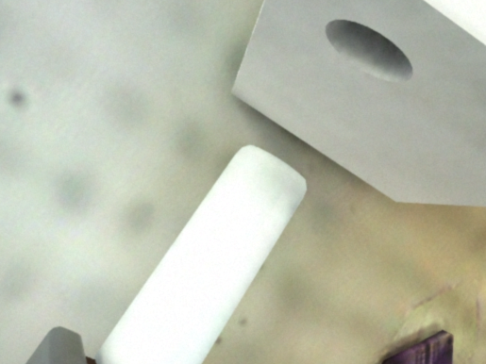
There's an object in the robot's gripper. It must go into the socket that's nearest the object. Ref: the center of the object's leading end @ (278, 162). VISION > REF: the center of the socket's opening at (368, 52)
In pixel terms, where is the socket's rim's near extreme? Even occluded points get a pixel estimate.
(381, 33)
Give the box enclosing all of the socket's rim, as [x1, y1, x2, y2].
[325, 19, 413, 82]
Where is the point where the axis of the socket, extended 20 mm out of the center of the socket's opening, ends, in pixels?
(280, 193)
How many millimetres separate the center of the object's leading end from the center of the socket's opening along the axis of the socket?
16.4 mm
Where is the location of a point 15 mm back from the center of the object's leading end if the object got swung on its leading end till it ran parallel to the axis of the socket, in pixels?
(214, 262)
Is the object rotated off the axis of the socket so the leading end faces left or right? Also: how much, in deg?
1 degree right
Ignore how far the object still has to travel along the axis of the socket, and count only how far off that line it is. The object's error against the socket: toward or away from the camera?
Away
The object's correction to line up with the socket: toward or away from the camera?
Toward
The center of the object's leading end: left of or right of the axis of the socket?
left
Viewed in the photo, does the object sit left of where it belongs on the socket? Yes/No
Yes
